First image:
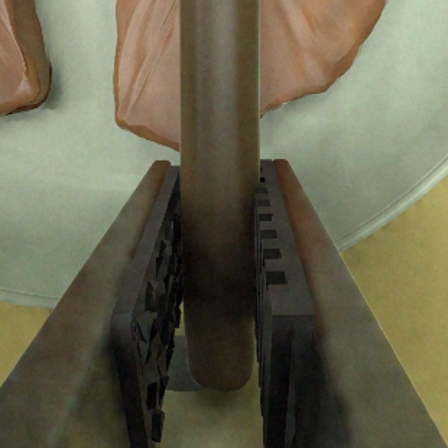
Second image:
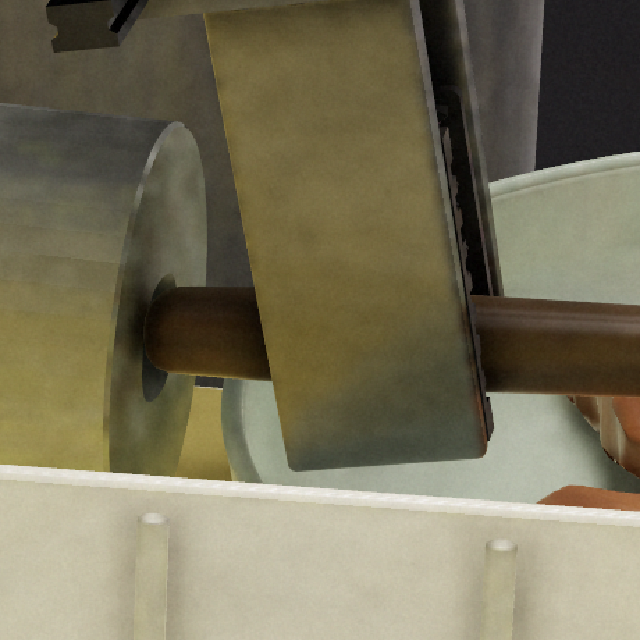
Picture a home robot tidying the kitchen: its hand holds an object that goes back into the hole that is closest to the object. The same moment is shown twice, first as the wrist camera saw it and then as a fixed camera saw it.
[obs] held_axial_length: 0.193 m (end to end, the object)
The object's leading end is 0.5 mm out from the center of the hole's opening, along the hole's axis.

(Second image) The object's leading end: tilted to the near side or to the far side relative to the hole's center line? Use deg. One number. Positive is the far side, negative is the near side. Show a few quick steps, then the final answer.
Leading end at (149, 329)
50 mm back along its center line: (561, 343)
If it were straight, that would be at (560, 376)
The difference has a component of 0.9 px to the near side
At about 1.03 px/mm, that's 0.9 / 1.03 = 0.9 mm
Its rear end leans asin(0.9 / 50) = 1° that way, so its leading end points to the far side
Answer: 1
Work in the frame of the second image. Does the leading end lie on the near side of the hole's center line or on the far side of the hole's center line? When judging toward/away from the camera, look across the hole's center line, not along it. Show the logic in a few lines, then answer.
The second image: leading end at (149, 329), hole at (159, 337)
The first image: leading end at (220, 376), hole at (182, 360)
Let g be the gap along the axis, d the offset away from the second image's camera, and s the offset downward in the second image
s ≈ -0.9 mm
In the second image it looks -1.4 mm out along the axis: 0.98 g + 0.2 d = -1.4
In the first image it looks 7.6 mm across the axis (right is positive): -0.85 d + 0.52 s = 7.6
Solving: g = 0.5 mm, d = -9.5 mm
Answer: Near side
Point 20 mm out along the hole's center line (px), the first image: (181, 274)
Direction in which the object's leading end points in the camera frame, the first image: [0.00, 0.96, 0.26]
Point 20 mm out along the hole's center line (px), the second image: (319, 356)
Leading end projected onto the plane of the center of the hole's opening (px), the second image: (144, 328)
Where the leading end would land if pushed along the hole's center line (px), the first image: (220, 378)
